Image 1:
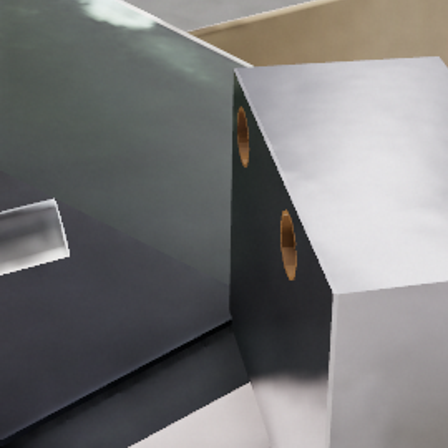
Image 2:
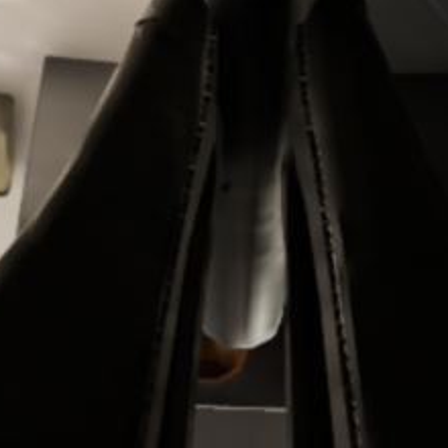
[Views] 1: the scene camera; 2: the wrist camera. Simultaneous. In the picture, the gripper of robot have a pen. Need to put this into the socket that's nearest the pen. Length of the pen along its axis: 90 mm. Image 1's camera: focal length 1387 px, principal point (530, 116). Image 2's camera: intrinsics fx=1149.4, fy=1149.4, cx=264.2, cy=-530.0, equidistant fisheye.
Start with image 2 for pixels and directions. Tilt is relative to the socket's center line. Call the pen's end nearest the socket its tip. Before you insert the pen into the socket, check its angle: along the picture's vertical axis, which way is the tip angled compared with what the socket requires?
Down
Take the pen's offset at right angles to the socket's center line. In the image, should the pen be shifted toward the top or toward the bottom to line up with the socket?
Toward the top
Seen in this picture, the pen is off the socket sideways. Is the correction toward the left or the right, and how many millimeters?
Toward the left, 4 mm
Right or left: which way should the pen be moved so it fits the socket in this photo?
left
